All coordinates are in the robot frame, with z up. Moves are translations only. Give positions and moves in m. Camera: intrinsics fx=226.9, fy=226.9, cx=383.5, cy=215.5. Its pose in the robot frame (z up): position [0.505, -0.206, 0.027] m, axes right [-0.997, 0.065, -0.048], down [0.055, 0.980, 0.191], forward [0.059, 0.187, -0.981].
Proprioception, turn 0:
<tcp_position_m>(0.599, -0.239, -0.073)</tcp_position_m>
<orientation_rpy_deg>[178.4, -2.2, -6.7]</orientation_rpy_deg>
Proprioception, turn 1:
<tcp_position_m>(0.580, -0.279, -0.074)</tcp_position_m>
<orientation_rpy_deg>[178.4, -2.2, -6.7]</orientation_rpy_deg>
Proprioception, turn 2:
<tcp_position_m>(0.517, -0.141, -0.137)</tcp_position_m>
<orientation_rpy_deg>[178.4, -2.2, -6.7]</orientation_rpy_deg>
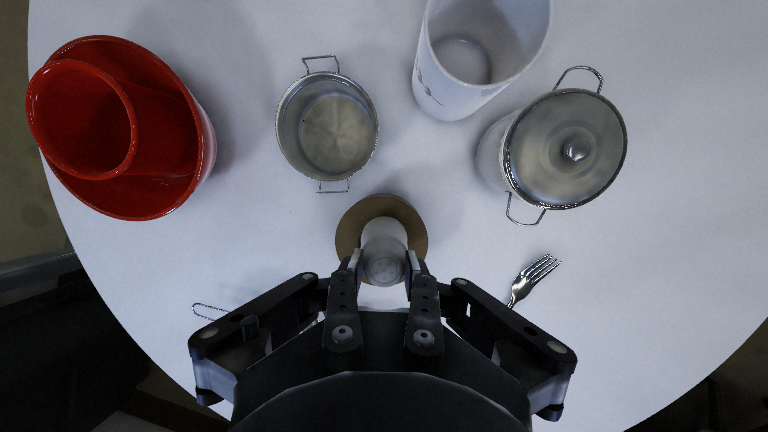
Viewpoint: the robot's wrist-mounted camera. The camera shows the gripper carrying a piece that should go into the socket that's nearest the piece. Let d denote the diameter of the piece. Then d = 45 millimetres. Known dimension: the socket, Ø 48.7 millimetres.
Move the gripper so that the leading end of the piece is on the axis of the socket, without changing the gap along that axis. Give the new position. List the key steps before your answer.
Now at (0.517, -0.141, -0.137)
Move by (0.004, 0.008, 0.000)
x: 0.517 + 0.004 = 0.521
y: -0.141 + 0.008 = -0.133
z: -0.137 + 0.000 = -0.137
So: (0.521, -0.133, -0.137)
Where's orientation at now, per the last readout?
[178.4, -2.2, -6.7]
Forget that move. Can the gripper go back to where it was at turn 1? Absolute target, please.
(0.580, -0.279, -0.074)
